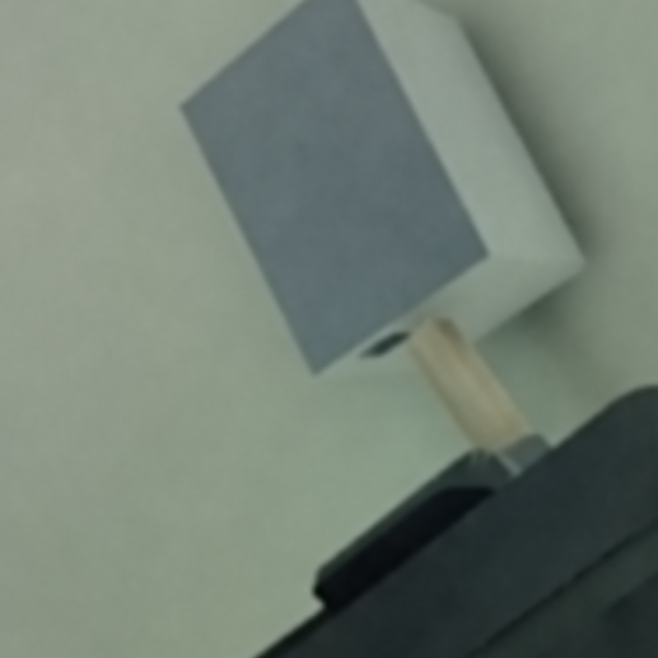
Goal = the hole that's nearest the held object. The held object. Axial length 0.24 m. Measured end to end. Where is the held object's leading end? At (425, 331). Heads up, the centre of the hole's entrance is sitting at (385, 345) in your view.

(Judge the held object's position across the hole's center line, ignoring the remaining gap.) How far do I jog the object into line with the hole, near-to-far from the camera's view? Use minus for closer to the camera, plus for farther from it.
+5.7 mm
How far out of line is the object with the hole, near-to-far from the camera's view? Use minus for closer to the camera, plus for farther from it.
-5.7 mm
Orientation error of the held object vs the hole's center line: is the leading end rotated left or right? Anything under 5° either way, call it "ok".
left
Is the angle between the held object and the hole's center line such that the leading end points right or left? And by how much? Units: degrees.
left, 8°
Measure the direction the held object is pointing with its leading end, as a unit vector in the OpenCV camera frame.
[-0.57, -0.81, 0.15]
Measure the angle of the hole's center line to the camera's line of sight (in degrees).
75°
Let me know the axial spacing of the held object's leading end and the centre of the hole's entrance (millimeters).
2.4 mm
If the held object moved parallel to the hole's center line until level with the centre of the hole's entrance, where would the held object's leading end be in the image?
(418, 317)
